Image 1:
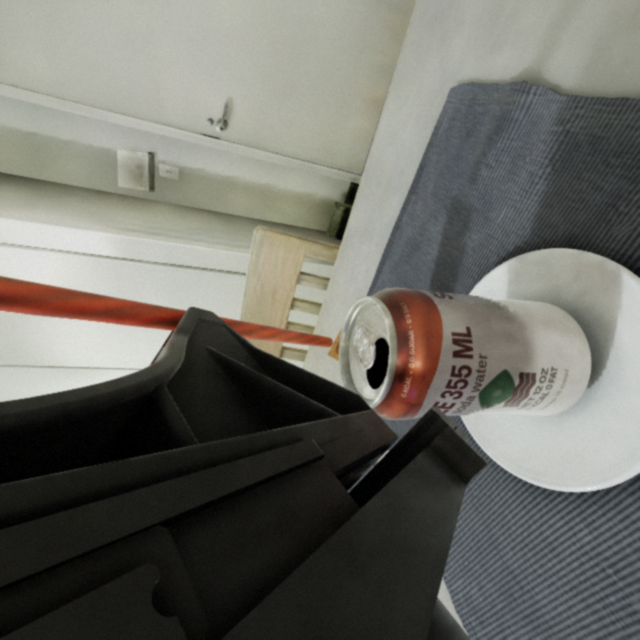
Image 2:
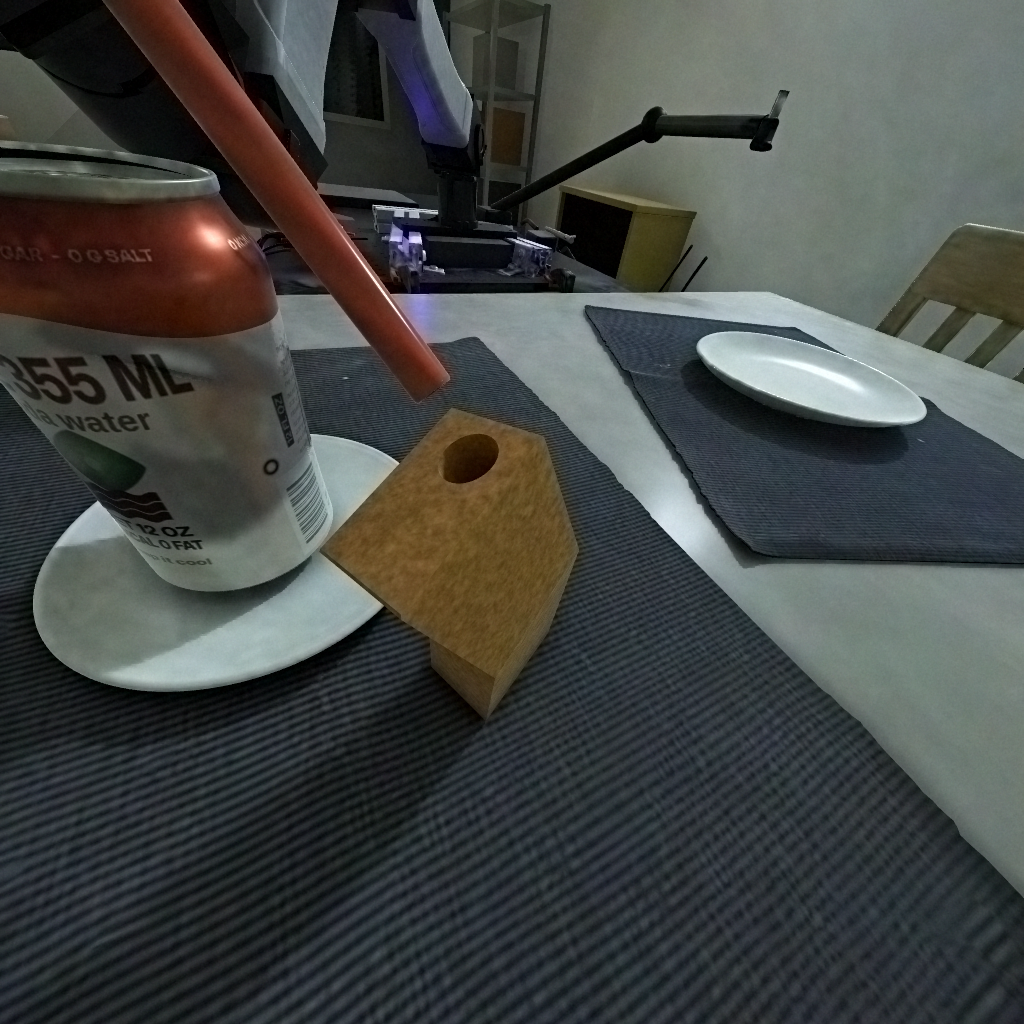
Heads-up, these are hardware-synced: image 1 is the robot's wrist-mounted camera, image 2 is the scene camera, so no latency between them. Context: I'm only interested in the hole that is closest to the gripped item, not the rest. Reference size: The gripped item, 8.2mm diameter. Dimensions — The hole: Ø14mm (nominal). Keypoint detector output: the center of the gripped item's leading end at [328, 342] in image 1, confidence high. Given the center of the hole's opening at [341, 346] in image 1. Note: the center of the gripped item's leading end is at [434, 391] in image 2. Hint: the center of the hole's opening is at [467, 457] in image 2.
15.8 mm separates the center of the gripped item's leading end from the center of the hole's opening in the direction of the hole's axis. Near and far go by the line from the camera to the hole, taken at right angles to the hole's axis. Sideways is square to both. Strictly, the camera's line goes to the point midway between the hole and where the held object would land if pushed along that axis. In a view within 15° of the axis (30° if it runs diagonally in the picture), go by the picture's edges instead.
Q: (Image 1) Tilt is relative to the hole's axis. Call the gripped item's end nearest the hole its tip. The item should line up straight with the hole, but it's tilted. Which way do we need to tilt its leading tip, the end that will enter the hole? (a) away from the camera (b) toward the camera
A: b
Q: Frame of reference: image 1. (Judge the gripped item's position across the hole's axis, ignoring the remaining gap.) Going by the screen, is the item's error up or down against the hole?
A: The error is down on the screen.
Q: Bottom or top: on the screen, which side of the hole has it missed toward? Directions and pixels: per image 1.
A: bottom
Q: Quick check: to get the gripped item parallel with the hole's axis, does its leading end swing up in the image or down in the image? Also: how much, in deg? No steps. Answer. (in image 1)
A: down, 7°
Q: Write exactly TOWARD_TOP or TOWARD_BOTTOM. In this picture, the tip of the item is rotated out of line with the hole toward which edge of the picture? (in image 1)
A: TOWARD_TOP
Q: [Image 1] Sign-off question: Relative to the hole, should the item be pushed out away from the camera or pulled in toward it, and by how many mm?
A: Out away from the camera, 2.4 mm
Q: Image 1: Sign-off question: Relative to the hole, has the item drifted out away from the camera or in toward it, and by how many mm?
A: In toward the camera, 2.4 mm
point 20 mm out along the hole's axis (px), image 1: [323, 337]
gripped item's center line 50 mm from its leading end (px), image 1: [299, 338]
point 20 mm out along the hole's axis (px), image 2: [424, 382]
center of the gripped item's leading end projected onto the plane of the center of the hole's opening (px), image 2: [465, 448]
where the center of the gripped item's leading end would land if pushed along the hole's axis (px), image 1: [342, 349]
